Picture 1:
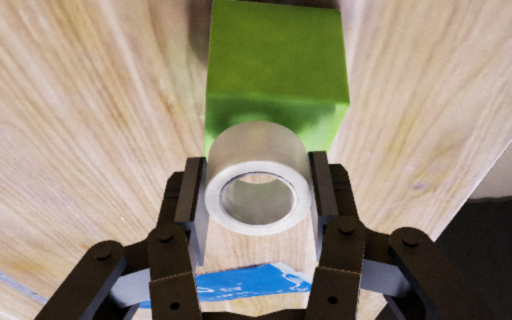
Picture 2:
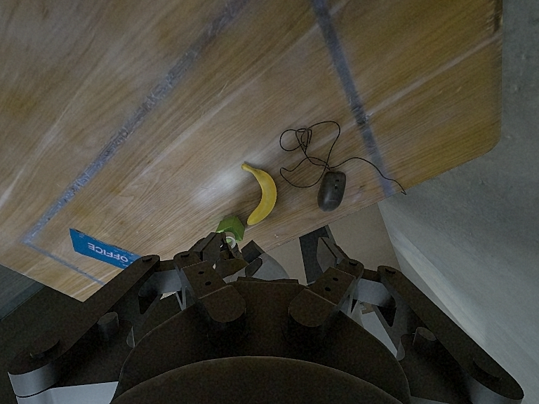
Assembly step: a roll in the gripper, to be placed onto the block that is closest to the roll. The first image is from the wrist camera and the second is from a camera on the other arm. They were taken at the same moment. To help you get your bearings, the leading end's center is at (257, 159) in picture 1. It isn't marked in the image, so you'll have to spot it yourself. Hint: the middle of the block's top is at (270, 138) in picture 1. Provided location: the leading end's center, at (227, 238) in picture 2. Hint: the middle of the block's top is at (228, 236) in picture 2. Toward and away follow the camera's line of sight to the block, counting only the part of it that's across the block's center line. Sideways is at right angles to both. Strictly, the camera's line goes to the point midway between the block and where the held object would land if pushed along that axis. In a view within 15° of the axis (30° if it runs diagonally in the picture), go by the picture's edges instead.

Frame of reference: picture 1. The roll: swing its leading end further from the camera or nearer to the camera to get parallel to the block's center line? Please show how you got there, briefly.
If it were straight, the roll would be seen about 61° from end-on
It's seen about 41° from end-on
Its back end leans 61 - 41 = 20° nearer to the camera, so its leading end points further from the camera
Answer: Nearer
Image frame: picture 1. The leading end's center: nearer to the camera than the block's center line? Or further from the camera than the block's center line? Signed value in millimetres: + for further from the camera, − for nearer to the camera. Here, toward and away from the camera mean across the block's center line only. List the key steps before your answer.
Picture 1: leading end at (257, 159), block at (270, 138)
Picture 2: leading end at (227, 238), block at (228, 236)
Let g be the gap along the axis, d the offset away from picture 1's camera, and s the offset to the right in picture 1
s ≈ -5.1 mm
In picture 1 it looks 8.5 mm out along the axis: 0.85 g + 0.53 d + 0.01 s = 8.5
In picture 2 it looks -2.5 mm across the axis (right is positive): -0.61 d + 0.79 s = -2.5
Solving: g = 11.6 mm, d = -2.5 mm
Answer: -2.5
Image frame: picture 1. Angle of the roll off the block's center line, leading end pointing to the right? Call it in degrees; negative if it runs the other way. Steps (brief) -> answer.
Leading end at (257, 159)
20 mm back along its center line: (258, 195)
If it were straight, that would be at (257, 205)
The difference has a component of 1.0 px to the right
At about 2.66 px/mm, that's 1.0 / 2.66 = 0.4 mm
Its back end leans asin(0.4 / 20) = 1° that way, so its leading end points to the left
Answer: -1
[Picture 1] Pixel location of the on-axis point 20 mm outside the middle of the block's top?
(270, 181)
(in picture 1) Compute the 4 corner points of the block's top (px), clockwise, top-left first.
(205, 94), (352, 105), (320, 172), (203, 165)
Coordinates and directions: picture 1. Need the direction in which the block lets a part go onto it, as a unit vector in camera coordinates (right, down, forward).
[0.01, -0.87, 0.49]
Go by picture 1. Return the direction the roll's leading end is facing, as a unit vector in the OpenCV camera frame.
[-0.01, -0.66, 0.75]
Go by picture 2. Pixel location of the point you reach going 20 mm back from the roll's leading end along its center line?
(227, 242)
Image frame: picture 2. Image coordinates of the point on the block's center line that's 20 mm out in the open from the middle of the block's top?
(227, 242)
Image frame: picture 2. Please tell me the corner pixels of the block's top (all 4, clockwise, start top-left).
(214, 232), (232, 226), (242, 240), (225, 246)
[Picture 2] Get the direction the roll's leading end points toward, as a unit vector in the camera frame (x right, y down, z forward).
[-0.27, -0.36, 0.89]
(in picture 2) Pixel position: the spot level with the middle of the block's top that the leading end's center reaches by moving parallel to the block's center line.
(228, 235)
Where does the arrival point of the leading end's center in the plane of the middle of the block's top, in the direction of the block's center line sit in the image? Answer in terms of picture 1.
(257, 135)
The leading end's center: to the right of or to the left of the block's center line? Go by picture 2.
Left
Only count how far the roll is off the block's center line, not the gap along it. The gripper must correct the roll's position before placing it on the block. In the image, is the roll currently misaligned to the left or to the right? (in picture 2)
To the left
